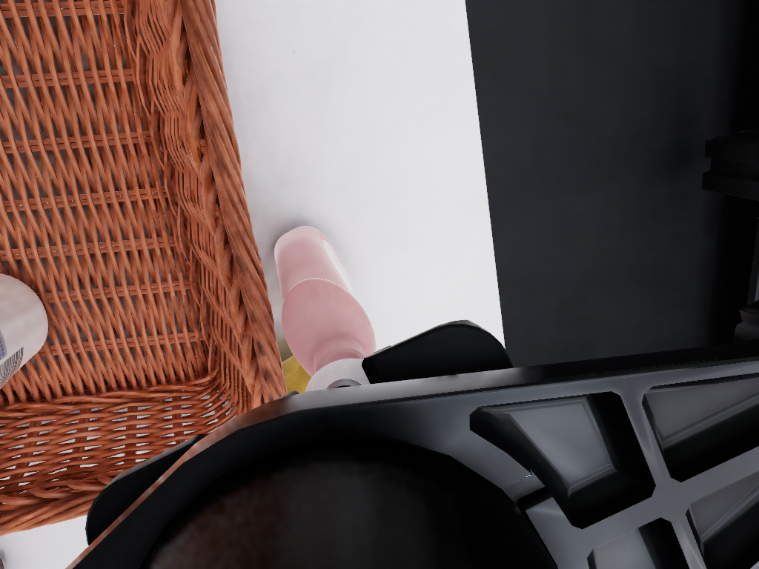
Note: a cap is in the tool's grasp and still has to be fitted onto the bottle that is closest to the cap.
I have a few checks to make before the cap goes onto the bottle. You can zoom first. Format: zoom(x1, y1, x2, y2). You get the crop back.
zoom(280, 320, 440, 480)
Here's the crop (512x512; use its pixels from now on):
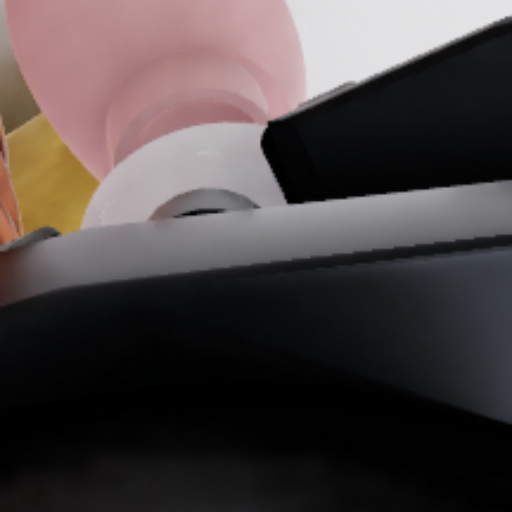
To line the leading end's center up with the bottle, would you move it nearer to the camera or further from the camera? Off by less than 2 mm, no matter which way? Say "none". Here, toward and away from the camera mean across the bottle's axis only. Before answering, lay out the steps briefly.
Leading end at [217, 232], bottle at [198, 163]
Gap along the axis ≈ 14.6 mm
Pushed straight on, it lands at [197, 158]
Its miss has a component of 4.7 px nearer to the camera
Scale that way ≈ 7.64 px/mm
Offset = 4.7 / 7.64 = 0.6 mm
So: none
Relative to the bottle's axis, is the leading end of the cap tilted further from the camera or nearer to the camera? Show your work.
Leading end at [217, 232]
10 mm back along its center line: [229, 298]
If it were straight, that would be at [233, 290]
The difference has a component of 6.0 px further from the camera
At about 8.44 px/mm, that's 6.0 / 8.44 = 0.7 mm
Its back end leans asin(0.7 / 10) = 4° that way, so its leading end points nearer to the camera
So: Nearer
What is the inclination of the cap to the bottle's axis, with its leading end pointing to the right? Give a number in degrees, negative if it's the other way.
4
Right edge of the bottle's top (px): [280, 138]
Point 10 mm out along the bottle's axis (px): [211, 212]
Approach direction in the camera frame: [-0.22, -0.36, 0.91]
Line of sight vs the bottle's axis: 32°
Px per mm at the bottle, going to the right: 9.0
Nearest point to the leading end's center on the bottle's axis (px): [218, 237]
